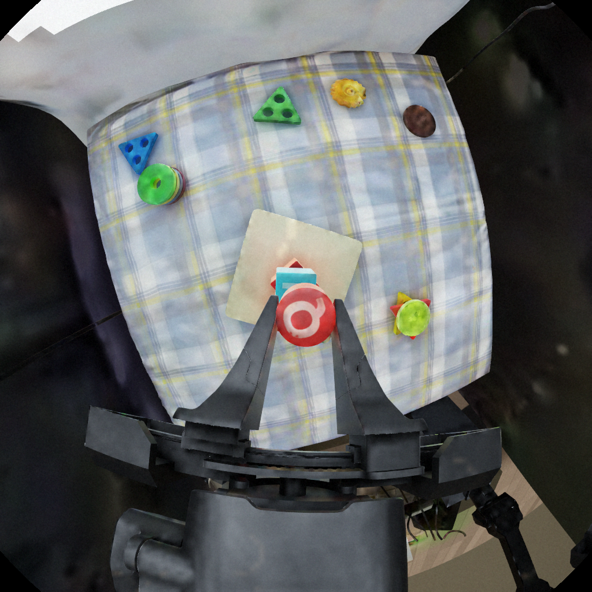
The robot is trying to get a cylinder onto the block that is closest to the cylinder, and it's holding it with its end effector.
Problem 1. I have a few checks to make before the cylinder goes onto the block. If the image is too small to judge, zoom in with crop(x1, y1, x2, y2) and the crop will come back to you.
crop(250, 250, 350, 350)
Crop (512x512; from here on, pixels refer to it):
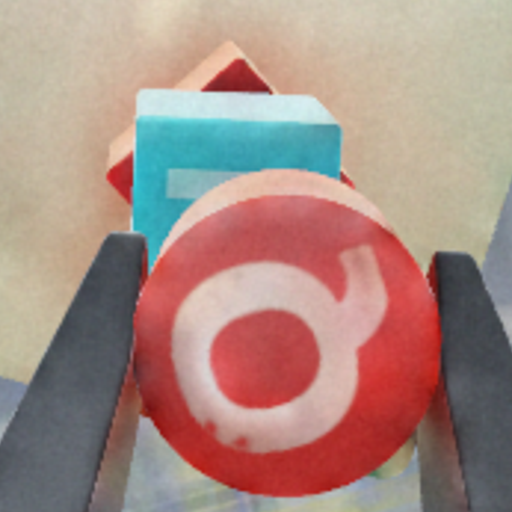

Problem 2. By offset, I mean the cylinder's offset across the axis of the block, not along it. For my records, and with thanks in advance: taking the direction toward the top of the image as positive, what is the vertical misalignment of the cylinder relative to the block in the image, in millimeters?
-1.6 mm

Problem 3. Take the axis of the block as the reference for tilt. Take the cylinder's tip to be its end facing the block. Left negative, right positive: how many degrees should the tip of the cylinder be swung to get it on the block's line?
-4.5°

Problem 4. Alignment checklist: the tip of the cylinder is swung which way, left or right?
right

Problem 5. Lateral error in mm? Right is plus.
3.6 mm

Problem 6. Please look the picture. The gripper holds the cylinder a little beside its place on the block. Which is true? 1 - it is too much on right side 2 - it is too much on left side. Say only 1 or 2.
1

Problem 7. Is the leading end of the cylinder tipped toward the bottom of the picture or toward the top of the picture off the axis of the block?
Down

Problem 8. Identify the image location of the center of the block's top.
(234, 223)

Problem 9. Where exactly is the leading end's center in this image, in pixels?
(282, 298)

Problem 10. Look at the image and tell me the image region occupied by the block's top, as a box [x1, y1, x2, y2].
[127, 114, 345, 326]

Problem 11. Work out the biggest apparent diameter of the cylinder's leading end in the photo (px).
259

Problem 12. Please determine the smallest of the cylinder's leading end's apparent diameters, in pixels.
253

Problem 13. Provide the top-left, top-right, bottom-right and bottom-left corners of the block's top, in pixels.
(134, 114), (345, 123), (331, 326), (127, 320)

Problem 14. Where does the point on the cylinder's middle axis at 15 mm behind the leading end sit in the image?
(284, 323)

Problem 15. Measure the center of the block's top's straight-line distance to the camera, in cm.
19.3 cm

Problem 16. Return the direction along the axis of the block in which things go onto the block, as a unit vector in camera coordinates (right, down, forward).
[-0.06, -0.23, 0.97]

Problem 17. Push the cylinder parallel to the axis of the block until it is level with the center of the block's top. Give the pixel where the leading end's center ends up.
(260, 233)
